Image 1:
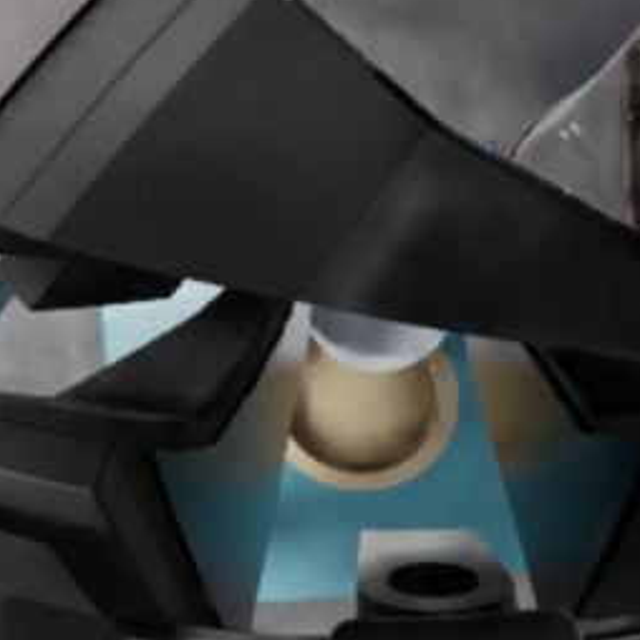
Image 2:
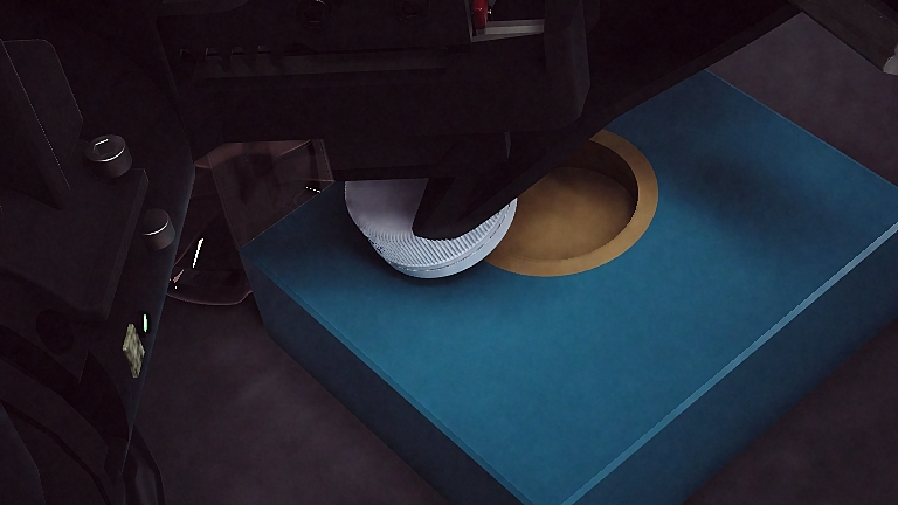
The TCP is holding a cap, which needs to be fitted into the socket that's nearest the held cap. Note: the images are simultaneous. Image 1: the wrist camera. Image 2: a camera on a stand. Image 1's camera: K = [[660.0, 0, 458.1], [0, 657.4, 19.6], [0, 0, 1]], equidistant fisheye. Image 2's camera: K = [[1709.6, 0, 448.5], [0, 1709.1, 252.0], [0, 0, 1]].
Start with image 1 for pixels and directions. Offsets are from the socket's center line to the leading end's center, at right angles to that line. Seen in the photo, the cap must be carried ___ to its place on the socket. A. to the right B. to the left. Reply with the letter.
B
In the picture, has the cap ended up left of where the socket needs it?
No
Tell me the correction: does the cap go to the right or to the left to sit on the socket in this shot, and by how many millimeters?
To the left, 3.8 millimeters
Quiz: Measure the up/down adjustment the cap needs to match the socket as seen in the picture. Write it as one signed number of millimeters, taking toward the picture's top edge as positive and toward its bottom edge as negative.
-22.0 mm
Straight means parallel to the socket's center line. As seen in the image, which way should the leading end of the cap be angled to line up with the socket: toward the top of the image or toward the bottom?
top
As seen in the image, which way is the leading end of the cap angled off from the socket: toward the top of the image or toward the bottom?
bottom
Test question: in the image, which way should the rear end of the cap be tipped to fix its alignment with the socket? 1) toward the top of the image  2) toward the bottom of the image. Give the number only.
2
